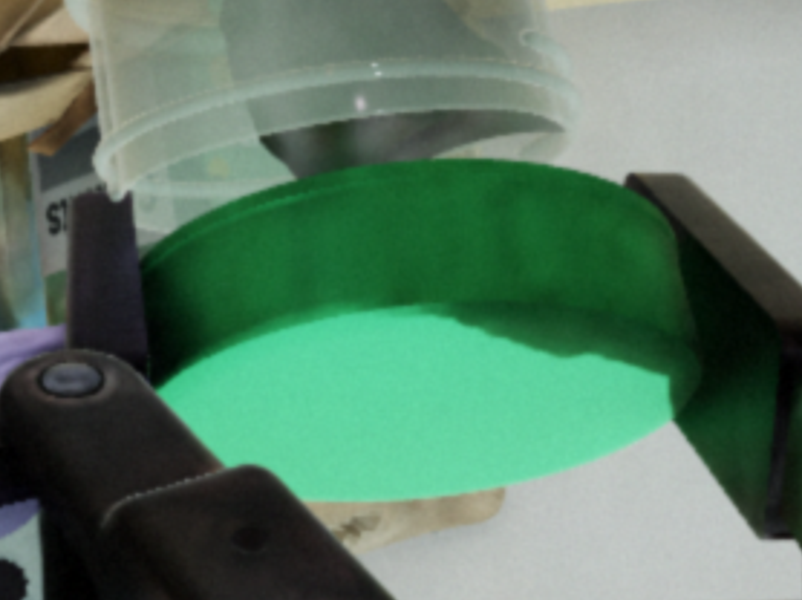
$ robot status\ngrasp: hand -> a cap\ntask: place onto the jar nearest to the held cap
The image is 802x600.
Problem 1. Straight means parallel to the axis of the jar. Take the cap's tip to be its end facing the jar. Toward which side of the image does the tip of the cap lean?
Right
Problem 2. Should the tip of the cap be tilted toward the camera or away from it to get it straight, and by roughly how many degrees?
Toward the camera, 15°
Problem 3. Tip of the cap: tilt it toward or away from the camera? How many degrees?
Toward, 15°
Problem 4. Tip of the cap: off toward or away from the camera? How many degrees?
Away, 15°
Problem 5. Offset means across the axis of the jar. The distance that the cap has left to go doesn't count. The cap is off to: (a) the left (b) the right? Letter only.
b
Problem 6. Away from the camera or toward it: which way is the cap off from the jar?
away
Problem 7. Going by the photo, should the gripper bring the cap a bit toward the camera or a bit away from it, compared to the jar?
A bit toward the camera, 3 mm.
